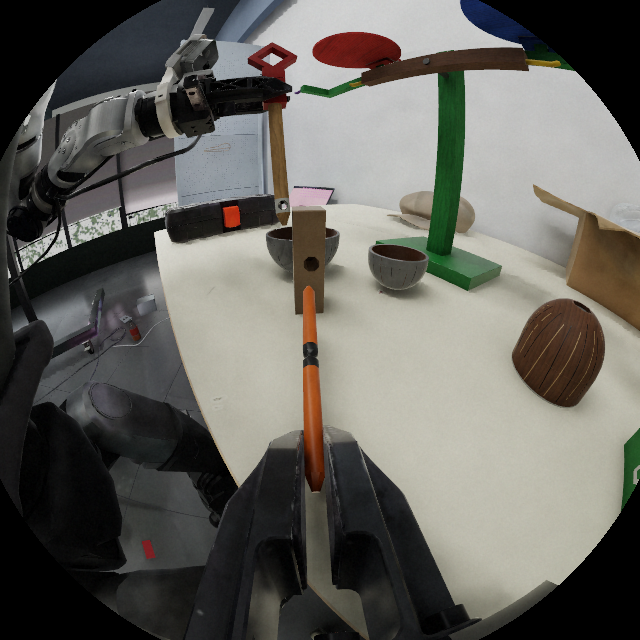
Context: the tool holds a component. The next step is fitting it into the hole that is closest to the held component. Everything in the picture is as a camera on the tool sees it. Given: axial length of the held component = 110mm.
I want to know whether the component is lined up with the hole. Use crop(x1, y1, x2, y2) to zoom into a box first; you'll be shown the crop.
crop(250, 230, 350, 330)
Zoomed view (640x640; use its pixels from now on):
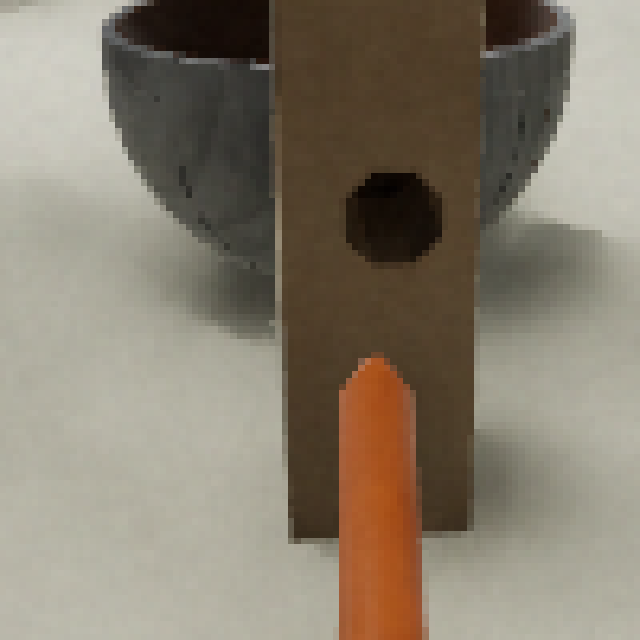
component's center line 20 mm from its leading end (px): [378, 498]

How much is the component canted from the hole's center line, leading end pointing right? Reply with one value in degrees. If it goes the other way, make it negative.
6

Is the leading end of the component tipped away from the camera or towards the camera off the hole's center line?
towards

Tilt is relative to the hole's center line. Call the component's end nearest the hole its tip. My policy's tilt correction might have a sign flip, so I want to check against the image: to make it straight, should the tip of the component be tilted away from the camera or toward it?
The tip should be tilted away from the camera.

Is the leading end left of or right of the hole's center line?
left

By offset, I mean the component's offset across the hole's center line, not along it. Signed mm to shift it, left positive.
-5 mm
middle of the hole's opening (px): [393, 219]

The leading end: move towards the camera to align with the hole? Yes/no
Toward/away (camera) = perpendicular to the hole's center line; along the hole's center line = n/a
yes

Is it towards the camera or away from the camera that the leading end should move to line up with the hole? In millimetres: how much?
4 mm towards
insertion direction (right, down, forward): [-0.12, -0.53, 0.84]
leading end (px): [375, 368]
